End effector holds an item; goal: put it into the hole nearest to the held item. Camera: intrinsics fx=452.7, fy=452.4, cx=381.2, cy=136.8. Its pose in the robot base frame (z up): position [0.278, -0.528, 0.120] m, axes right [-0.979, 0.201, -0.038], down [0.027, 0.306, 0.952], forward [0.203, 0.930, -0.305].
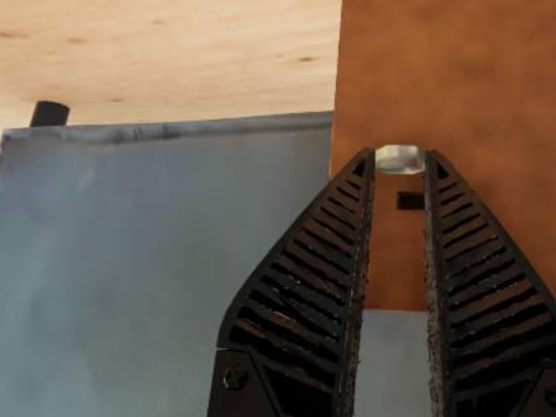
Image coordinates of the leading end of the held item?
(399, 165)
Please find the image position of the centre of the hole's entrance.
(416, 200)
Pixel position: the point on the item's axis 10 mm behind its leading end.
(400, 156)
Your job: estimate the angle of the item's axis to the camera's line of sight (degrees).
13°
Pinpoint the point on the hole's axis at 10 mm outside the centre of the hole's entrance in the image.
(412, 195)
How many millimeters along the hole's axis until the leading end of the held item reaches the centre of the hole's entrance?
Hard to tell from nearly end-on: roughly 26 to 43 mm. A side view would settle it.
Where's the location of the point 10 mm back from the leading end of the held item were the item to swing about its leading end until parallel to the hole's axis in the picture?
(393, 155)
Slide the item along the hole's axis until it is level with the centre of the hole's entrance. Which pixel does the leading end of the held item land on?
(416, 190)
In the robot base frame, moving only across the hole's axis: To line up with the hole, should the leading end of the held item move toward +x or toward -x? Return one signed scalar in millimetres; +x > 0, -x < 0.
-0.2
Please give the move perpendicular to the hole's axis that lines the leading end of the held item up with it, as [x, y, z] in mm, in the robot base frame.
[-0.2, 0.0, 3.6]
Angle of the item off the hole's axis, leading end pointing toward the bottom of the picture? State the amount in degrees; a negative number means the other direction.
-2
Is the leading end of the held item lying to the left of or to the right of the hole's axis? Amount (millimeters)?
left, 0.1 mm
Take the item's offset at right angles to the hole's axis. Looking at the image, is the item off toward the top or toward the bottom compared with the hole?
It's off toward the top of the image.
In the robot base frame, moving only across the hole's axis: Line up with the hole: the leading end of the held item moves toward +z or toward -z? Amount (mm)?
+z, 3.6 mm
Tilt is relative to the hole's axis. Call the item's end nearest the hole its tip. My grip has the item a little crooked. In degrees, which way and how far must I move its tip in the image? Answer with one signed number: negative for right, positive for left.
-11°
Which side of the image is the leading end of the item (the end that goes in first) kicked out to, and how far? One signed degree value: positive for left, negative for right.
11°
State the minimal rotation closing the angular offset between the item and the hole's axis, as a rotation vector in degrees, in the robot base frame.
[2, 0, 11]
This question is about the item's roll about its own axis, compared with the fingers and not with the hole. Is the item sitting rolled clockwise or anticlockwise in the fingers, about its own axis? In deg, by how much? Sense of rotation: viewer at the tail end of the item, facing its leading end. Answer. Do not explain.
anticlockwise, 1°
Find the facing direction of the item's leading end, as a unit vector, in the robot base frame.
[0.19, 0.98, -0.03]
